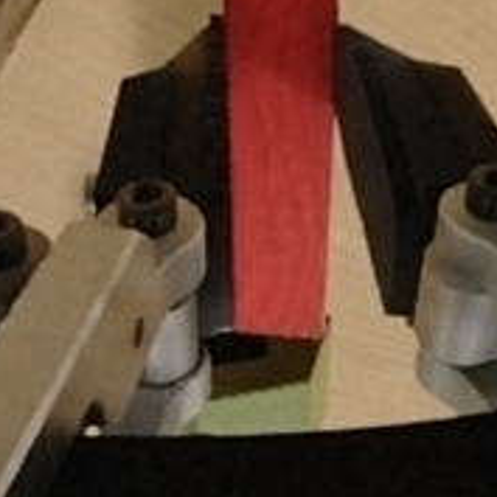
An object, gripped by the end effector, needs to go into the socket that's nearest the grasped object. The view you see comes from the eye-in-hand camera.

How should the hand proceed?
Tilt the object's tail end 5.7° away from the camera, pivoting on its leading end. Twist it 22.4° counterclockwise, as seen from its tail end. Shift the object 10.9 mm left and 7.5 mm away from the camera. Then guide it straight in.
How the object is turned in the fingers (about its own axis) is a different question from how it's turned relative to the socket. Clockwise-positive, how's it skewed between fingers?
+9.9°
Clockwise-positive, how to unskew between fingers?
-9.9°
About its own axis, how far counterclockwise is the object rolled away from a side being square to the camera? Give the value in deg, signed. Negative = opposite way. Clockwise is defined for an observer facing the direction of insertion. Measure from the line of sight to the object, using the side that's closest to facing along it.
-5.2
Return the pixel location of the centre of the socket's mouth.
(230, 333)
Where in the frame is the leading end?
(282, 310)
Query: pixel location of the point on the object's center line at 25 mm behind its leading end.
(283, 212)
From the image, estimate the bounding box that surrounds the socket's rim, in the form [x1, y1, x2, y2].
[177, 301, 287, 369]
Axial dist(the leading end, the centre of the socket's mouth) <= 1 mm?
No
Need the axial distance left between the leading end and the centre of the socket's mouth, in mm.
11.9
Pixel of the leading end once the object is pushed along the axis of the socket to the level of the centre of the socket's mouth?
(281, 353)
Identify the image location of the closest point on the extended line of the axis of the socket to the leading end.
(229, 290)
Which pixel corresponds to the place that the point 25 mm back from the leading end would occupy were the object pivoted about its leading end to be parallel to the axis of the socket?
(281, 205)
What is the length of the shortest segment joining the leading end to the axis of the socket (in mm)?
13.3
